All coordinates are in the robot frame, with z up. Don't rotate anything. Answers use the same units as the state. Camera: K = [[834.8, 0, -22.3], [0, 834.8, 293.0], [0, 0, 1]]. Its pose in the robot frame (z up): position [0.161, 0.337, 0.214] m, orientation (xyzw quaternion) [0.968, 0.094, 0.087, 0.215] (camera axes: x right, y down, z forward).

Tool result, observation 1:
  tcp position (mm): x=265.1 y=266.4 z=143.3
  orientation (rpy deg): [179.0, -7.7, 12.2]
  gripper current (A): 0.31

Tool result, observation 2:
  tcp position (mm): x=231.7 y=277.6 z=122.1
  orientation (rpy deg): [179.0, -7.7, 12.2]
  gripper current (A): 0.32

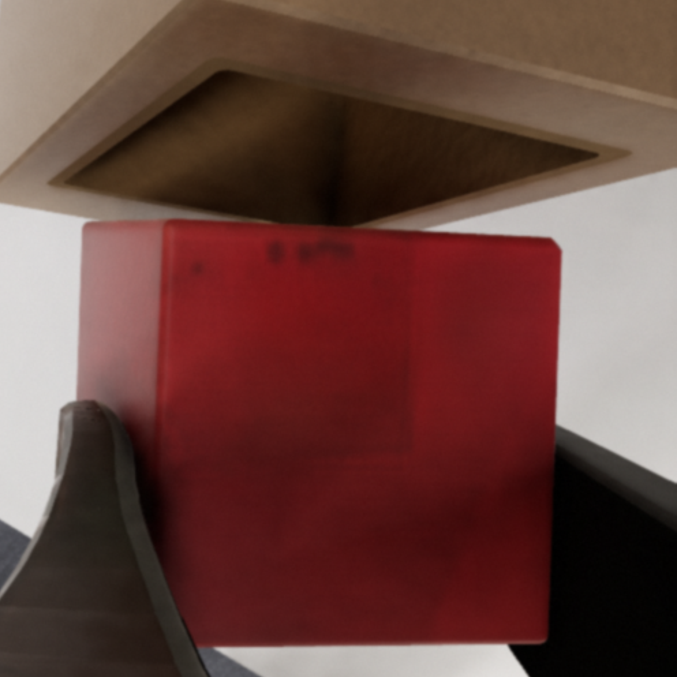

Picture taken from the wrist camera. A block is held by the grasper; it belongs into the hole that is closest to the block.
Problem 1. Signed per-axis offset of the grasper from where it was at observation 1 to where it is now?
x=-33.4 y=11.2 z=-21.2
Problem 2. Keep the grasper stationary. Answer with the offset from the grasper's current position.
x=0.0 y=0.0 z=0.0
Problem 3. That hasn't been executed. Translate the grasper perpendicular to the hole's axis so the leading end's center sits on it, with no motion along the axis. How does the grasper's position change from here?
x=1.6 y=-1.0 z=-1.5
